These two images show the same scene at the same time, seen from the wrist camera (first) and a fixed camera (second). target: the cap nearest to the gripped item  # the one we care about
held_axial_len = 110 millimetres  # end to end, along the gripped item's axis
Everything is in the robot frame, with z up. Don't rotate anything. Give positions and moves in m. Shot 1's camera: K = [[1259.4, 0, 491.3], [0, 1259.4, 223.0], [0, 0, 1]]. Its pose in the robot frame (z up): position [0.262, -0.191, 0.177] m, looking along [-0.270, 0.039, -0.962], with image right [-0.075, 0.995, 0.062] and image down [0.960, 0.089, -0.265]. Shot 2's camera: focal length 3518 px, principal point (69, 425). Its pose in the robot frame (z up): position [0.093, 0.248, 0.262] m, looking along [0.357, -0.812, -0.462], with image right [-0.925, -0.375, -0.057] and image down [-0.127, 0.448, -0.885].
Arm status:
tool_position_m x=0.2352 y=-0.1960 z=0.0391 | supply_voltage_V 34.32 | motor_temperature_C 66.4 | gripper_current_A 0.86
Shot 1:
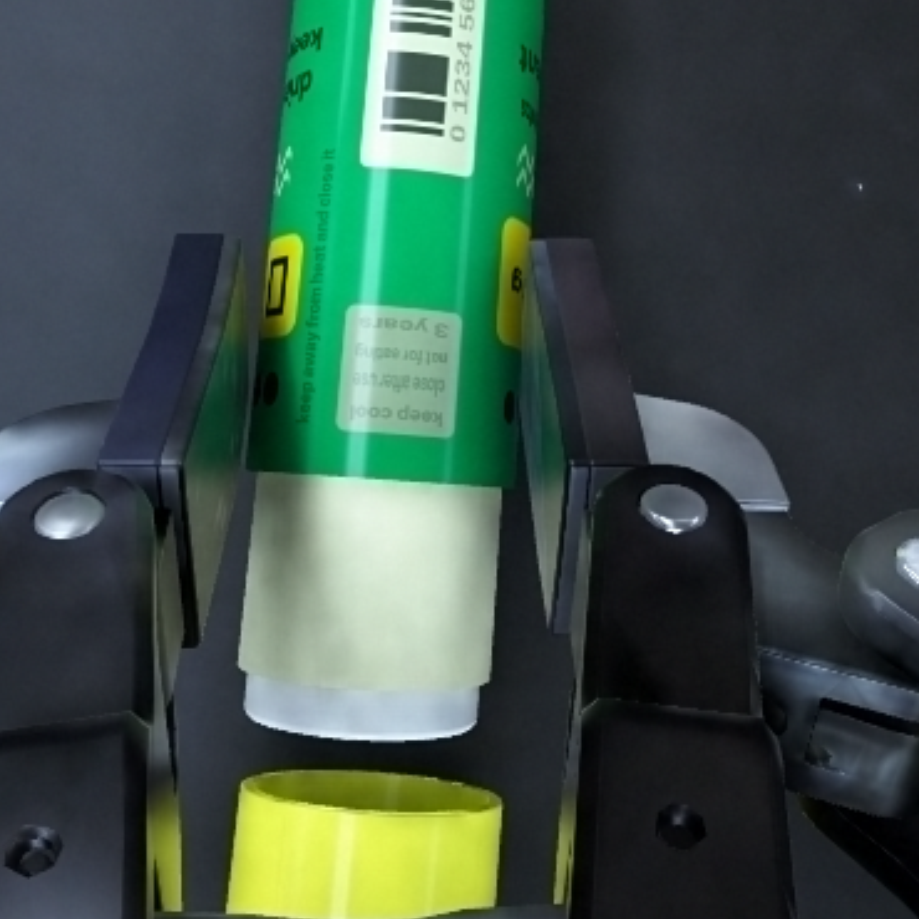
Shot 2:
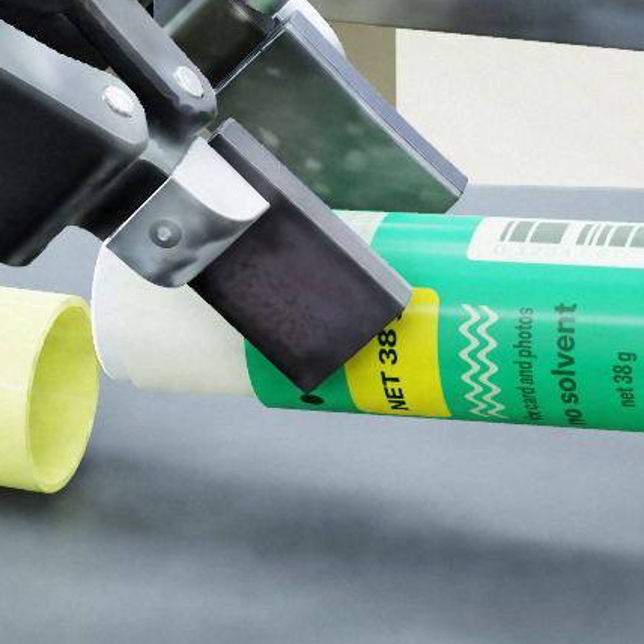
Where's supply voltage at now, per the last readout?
34.32 V

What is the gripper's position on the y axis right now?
-0.1960 m
